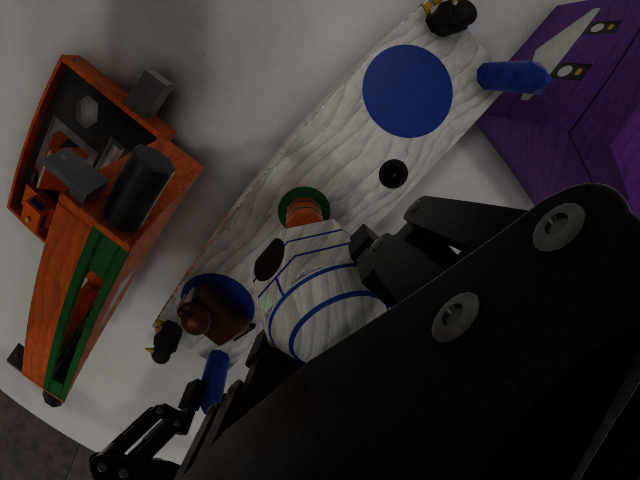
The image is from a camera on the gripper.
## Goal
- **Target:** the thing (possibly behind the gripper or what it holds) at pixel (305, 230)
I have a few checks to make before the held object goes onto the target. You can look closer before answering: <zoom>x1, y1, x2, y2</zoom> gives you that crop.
<zoom>150, 160, 350, 360</zoom>
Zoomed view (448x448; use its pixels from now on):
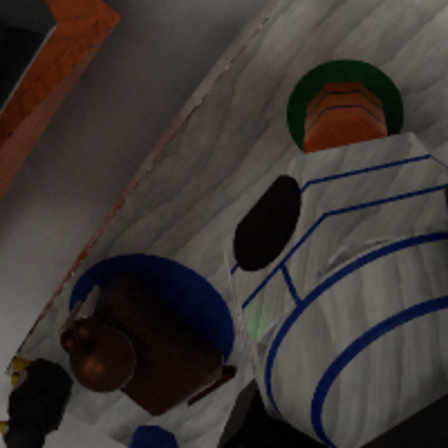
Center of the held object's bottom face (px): (358, 252)
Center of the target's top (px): (347, 158)
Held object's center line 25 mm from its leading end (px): (426, 380)
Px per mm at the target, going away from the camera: 5.1
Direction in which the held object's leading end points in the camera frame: [-0.35, -0.55, 0.76]
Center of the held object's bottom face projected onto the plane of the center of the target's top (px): (352, 170)
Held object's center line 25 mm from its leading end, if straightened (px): (366, 365)

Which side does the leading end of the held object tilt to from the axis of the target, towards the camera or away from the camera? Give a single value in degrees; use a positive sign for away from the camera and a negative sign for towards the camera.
-10

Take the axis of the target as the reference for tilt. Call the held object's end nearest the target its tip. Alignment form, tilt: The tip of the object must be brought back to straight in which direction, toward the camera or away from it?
The tip must be brought back 10° away from the camera.

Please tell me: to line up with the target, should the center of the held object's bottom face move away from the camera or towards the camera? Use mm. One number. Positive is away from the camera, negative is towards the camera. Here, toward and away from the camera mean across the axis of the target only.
-2.5

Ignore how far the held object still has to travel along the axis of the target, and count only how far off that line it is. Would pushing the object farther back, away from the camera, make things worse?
Yes

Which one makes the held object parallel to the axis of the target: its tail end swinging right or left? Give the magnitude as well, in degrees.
Left, 17°

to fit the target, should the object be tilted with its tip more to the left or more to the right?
right
